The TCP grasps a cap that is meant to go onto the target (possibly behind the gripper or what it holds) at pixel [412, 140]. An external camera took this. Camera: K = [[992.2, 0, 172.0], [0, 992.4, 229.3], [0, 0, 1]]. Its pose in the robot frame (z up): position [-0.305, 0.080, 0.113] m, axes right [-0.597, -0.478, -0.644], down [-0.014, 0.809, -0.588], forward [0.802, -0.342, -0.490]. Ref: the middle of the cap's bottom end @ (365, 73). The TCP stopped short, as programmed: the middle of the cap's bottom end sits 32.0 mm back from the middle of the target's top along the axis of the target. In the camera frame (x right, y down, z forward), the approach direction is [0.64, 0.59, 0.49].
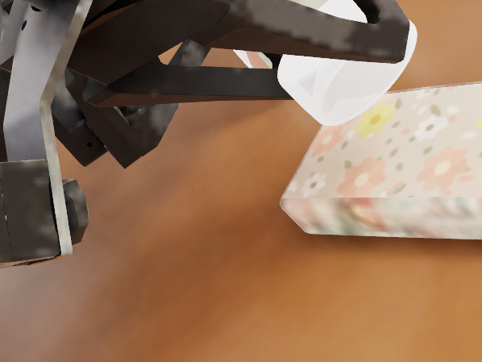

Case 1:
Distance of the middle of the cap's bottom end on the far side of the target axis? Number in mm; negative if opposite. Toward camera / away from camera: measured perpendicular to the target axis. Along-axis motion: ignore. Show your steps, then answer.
Lower end at (365, 73), target at (412, 140)
Gap along the axis ≈ 32.0 mm
Pushed straight on, it lands at (416, 135)
Its miss has a component of 2.3 px away from the camera
Scale that way ≈ 1.66 px/mm
Offset = 2.3 / 1.66 = 1.4 mm
So: 1.4
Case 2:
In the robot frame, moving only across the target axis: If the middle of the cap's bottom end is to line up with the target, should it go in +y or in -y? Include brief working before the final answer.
Move right ≈ -2.0 mm, along [-0.63, -0.78, 0.00]
Move away from the camera ≈ -1.4 mm, along [0.78, -0.63, 0.00]
y: -2.0 × -0.78 + -1.4 × -0.63 = 2.4 mm
So: +y
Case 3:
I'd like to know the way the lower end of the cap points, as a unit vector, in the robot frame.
[-0.16, -0.02, -0.99]
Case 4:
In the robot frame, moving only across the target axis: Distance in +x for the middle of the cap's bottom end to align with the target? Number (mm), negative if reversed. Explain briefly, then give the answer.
Move right ≈ -2.0 mm, along [-0.63, -0.78, 0.00]
Move away from the camera ≈ -1.4 mm, along [0.78, -0.63, 0.00]
x: -2.0 × -0.63 + -1.4 × 0.78 = 0.2 mm
So: 0.2
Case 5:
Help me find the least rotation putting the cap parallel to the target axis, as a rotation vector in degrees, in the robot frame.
[1, -9, 0]
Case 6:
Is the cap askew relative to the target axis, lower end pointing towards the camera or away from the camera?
towards
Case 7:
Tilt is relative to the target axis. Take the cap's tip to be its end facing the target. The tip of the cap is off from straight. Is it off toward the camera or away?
toward
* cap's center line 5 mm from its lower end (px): (355, 64)
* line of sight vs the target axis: 55°
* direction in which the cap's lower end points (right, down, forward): [0.74, 0.57, 0.36]
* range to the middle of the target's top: 35.5 cm
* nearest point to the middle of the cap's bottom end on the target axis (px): (361, 79)
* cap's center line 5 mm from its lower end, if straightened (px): (357, 63)
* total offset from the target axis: 2.5 mm
